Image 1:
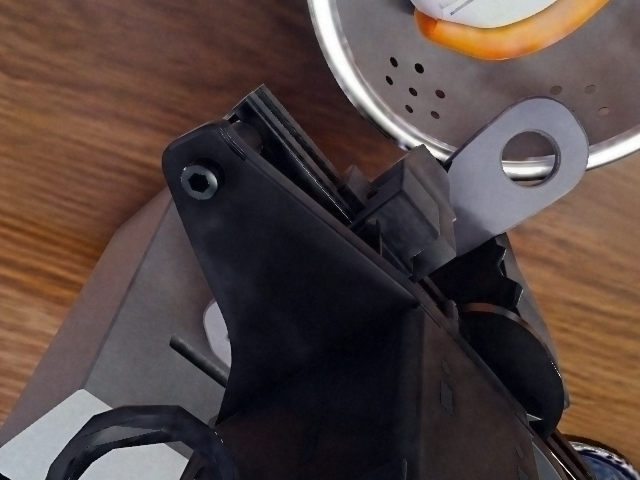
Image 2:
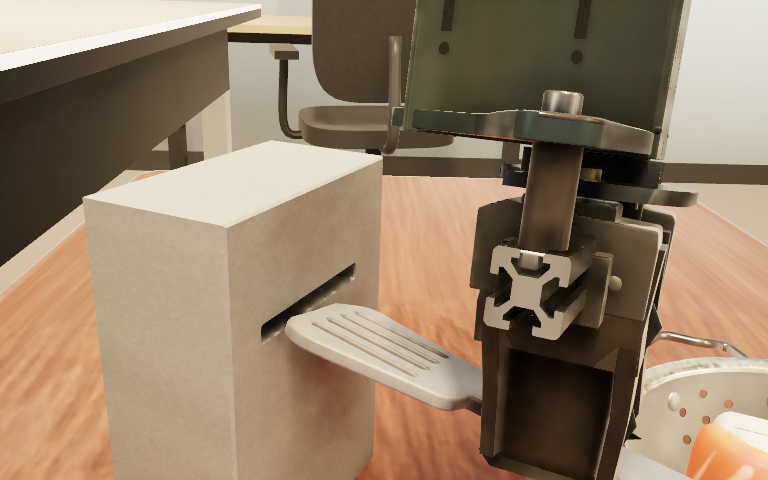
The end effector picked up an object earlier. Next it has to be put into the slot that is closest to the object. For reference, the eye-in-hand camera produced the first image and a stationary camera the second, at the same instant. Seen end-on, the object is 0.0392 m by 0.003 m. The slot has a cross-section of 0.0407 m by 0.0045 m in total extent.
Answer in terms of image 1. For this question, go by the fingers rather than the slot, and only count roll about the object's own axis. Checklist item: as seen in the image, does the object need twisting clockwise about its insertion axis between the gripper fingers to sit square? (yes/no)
No
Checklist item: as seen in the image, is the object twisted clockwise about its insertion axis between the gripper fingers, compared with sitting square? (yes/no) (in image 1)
Yes
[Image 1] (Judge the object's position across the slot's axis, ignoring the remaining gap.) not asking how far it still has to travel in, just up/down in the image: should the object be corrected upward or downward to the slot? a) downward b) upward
a
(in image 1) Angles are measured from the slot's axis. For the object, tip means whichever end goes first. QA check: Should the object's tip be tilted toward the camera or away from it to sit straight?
The tip should be tilted 12° away from the camera.
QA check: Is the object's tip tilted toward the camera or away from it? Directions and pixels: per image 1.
The tip is tilted 12° toward the camera.
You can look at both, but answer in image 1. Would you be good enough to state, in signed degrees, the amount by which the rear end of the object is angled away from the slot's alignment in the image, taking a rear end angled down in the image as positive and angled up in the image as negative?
-5°
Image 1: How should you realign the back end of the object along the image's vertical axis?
Tilt it down
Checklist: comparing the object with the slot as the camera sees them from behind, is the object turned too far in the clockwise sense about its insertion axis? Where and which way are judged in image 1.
Yes
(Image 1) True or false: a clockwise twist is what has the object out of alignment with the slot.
True
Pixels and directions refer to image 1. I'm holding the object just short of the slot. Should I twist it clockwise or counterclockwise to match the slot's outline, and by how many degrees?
Counterclockwise, 17 degrees.
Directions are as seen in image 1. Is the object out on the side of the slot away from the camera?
Yes
